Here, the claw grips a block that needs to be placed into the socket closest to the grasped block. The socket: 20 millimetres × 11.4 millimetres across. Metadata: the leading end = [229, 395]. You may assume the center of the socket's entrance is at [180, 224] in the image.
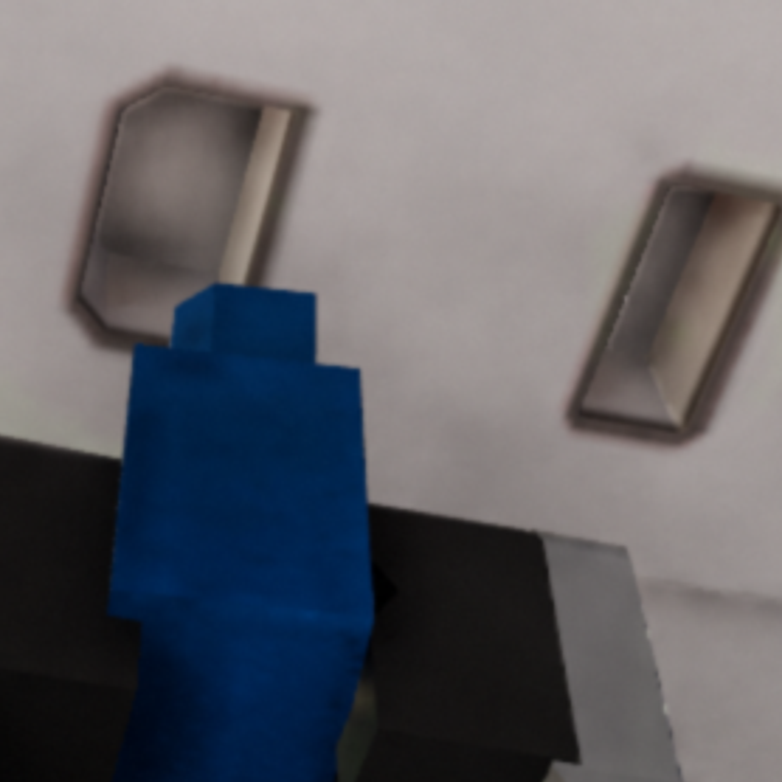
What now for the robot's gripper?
Tilt the block's tail end 5° right and 6° to the near side, pivoting on its leading end. Turn it 6° clockwise, as seen from its tail end. Shift the block 2 mm left. Then slide it straight in.
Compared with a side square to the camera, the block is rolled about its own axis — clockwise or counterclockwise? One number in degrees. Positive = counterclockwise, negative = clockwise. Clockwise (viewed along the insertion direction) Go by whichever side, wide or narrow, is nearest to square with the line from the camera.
-6
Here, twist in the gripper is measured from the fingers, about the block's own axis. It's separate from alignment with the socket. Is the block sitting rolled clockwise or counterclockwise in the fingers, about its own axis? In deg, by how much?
5° counterclockwise
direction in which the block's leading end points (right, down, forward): [0.02, -0.60, 0.80]
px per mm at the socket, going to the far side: 12.6
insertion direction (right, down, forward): [-0.07, -0.51, 0.86]
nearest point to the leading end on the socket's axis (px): [195, 404]
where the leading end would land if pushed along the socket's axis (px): [209, 215]
